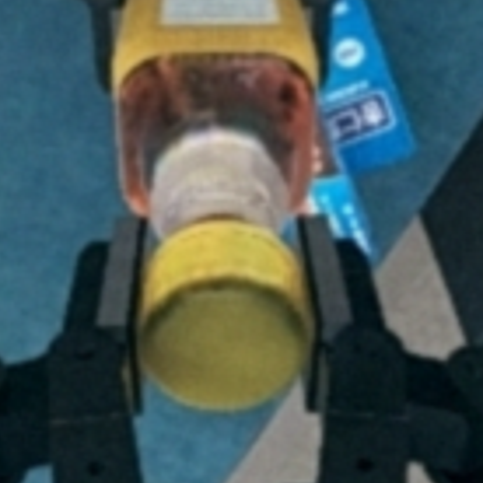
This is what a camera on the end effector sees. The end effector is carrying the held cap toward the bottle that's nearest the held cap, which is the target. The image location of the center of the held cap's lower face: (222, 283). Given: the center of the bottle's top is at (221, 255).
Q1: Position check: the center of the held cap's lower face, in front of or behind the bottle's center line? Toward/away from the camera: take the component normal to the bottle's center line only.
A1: In front

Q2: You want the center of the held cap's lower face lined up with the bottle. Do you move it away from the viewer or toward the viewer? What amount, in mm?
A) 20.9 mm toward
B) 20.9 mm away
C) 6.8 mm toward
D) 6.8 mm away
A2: D

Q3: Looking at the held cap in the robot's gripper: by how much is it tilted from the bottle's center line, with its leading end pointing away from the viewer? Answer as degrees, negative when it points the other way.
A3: -1
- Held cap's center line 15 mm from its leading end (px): (224, 332)
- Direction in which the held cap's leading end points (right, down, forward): [0.00, -0.57, 0.82]
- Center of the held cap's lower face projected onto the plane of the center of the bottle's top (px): (220, 229)
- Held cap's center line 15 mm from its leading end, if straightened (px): (224, 332)
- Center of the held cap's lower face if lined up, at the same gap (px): (223, 310)
